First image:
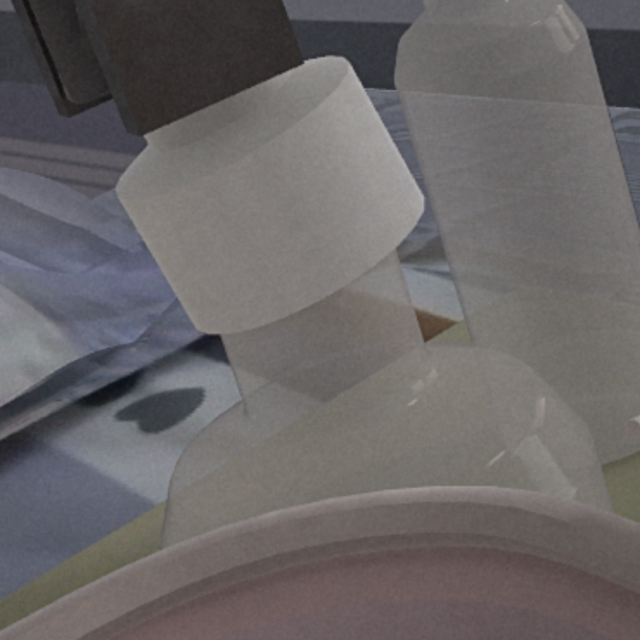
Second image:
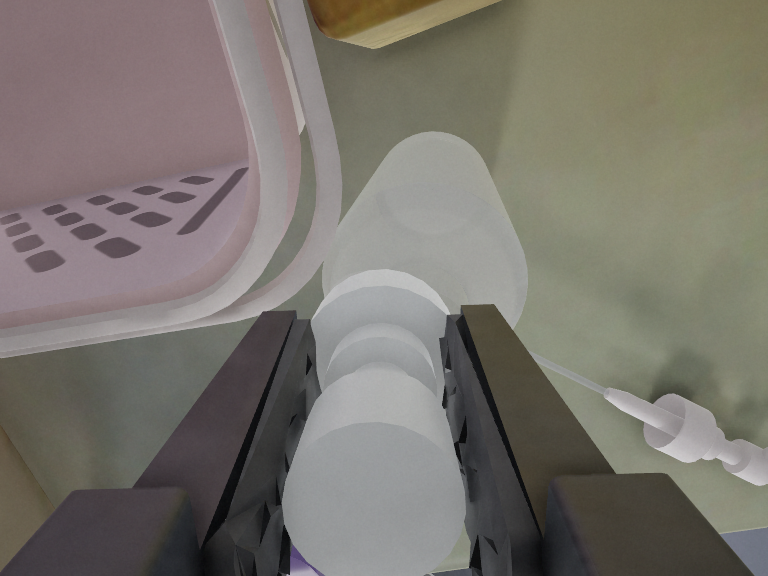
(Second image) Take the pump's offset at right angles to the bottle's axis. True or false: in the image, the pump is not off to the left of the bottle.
False
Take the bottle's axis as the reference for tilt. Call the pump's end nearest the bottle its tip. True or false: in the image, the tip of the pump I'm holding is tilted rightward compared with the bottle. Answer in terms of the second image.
False
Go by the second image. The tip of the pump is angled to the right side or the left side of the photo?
It is angled to the left side.
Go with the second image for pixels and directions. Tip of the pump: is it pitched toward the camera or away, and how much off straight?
Away, 9°
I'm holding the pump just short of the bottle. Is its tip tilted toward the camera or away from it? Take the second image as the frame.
Away from the camera.
